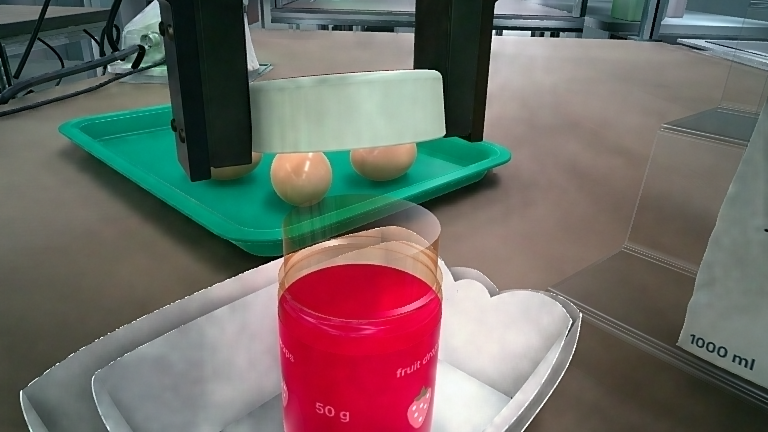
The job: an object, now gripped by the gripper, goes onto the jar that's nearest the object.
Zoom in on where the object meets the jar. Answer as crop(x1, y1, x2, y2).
crop(220, 0, 530, 310)
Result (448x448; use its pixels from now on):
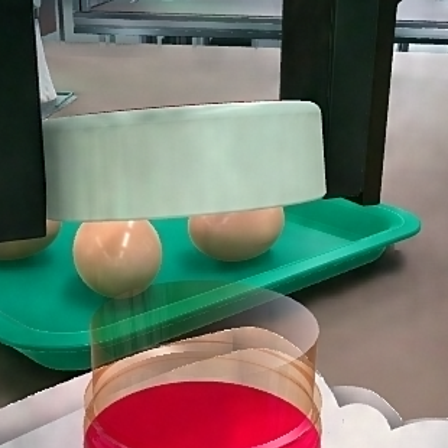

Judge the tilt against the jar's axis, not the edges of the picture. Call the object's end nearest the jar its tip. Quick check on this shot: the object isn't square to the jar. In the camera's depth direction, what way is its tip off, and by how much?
Toward the camera, 12°

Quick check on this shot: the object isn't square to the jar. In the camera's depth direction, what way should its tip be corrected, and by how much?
Away from the camera, 12°

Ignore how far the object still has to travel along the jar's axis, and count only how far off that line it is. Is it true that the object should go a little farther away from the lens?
No

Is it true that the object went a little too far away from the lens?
Yes
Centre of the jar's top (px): (205, 321)
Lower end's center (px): (185, 204)
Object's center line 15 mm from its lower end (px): (178, 126)
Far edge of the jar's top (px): (204, 278)
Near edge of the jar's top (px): (206, 377)
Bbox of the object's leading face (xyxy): [42, 191, 326, 222]
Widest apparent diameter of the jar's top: 229 px
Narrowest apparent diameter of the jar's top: 98 px
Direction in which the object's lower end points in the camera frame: [0.07, 0.97, 0.21]
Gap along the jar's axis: 24.6 mm
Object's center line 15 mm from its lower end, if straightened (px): (185, 128)
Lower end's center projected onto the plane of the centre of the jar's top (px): (185, 318)
